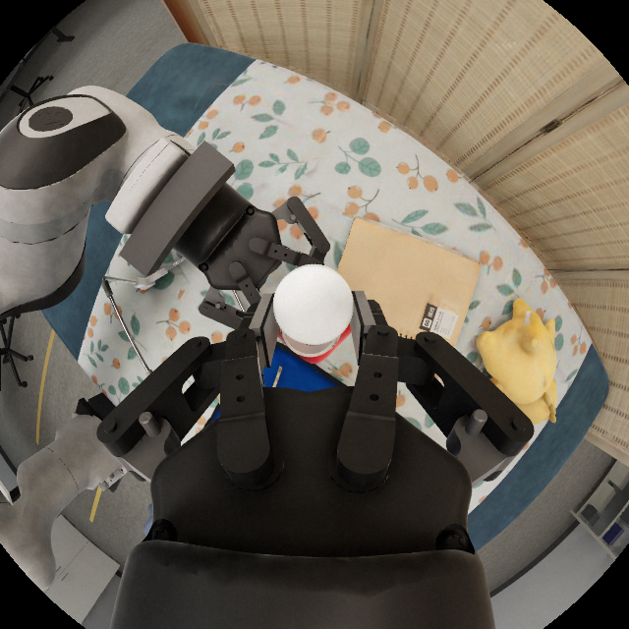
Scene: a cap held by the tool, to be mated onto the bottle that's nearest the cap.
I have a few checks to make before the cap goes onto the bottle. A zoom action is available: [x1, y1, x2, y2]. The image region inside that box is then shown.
[210, 200, 420, 410]
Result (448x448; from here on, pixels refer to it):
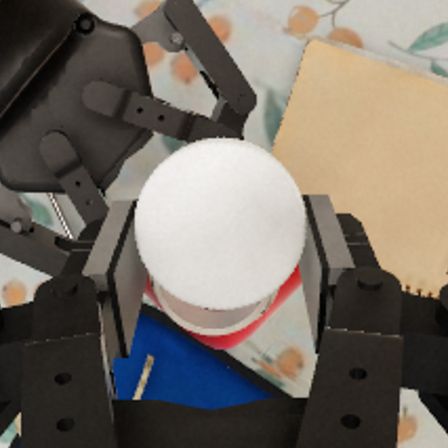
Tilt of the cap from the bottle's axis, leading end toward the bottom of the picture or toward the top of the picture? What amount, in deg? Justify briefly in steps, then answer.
Leading end at (221, 216)
10 mm back along its center line: (220, 223)
If it were straight, that would be at (220, 219)
The difference has a component of 4.5 px toward the bottom of the picture
At about 4.13 px/mm, that's 4.5 / 4.13 = 1.1 mm
Its back end leans asin(1.1 / 10) = 6° that way, so its leading end points toward the top of the picture
So: up, 6°
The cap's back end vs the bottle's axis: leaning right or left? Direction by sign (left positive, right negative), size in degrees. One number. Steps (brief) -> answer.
Leading end at (221, 216)
10 mm back along its center line: (220, 223)
If it were straight, that would be at (220, 219)
The difference has a component of 0.4 px right
At about 4.16 px/mm, that's 0.4 / 4.16 = 0.1 mm
Its back end leans asin(0.1 / 10) = 1° that way, so its leading end points left
So: -1
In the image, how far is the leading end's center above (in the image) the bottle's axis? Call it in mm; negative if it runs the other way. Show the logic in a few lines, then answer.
Leading end at (221, 216), bottle at (213, 277)
Gap along the axis ≈ 6.1 mm
Pushed straight on, it lands at (222, 215)
Its miss has a component of 62.7 px toward the top of the picture
Scale that way ≈ 3.67 px/mm
Offset = 62.7 / 3.67 = 17.1 mm
So: +17.1
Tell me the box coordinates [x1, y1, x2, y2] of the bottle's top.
[152, 217, 273, 335]
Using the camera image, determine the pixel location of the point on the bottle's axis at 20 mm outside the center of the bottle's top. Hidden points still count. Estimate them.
(208, 291)
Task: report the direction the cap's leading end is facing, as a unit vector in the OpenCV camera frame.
[0.02, -0.22, 0.98]
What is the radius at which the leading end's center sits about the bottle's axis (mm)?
17.3 mm
